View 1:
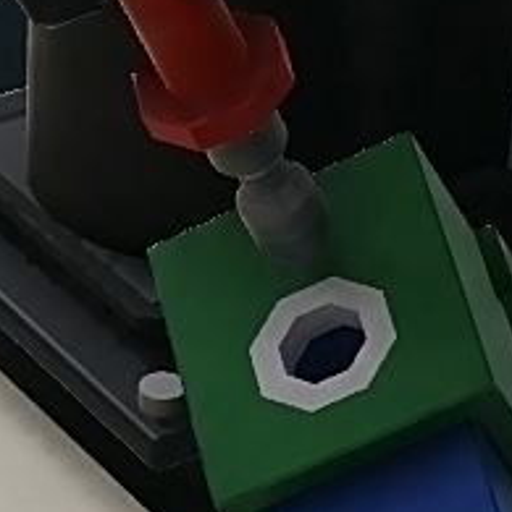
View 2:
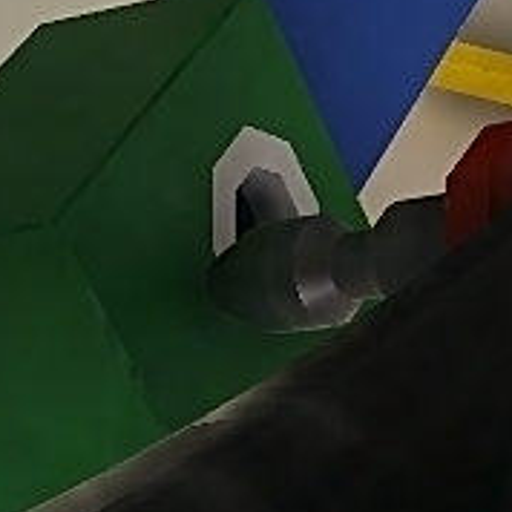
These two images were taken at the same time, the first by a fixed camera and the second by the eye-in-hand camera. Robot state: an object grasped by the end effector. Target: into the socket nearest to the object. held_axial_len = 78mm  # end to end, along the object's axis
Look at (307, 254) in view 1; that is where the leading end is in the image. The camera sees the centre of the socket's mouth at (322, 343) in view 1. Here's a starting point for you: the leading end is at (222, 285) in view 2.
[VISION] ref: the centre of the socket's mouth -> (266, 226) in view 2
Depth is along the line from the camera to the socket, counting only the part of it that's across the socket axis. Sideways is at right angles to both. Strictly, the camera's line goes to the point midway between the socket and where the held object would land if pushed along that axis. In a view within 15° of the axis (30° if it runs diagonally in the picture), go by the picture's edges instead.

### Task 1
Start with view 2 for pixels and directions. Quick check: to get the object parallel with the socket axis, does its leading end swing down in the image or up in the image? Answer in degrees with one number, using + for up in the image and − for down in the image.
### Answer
1
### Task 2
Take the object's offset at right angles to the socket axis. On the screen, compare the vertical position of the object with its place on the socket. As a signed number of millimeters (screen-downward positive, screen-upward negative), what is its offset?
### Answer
+3 mm
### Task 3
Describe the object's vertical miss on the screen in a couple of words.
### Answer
Too far down
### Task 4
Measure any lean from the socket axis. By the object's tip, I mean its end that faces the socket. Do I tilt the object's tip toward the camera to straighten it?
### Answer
Yes.
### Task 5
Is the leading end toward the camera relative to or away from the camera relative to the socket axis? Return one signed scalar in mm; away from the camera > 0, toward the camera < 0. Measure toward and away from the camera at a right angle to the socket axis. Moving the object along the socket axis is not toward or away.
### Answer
-7
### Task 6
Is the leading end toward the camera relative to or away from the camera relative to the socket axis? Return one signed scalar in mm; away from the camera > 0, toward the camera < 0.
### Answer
-7
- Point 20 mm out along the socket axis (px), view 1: (214, 194)
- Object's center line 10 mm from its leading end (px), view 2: (368, 264)
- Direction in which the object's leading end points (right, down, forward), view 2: [-0.80, 0.13, 0.59]
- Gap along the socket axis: 1 mm
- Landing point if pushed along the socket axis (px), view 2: (204, 287)
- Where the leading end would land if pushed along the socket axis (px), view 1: (313, 263)
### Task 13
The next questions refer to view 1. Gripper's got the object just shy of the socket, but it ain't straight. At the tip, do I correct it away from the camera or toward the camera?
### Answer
Away
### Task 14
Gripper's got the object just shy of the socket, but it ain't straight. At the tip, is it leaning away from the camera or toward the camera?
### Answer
Toward
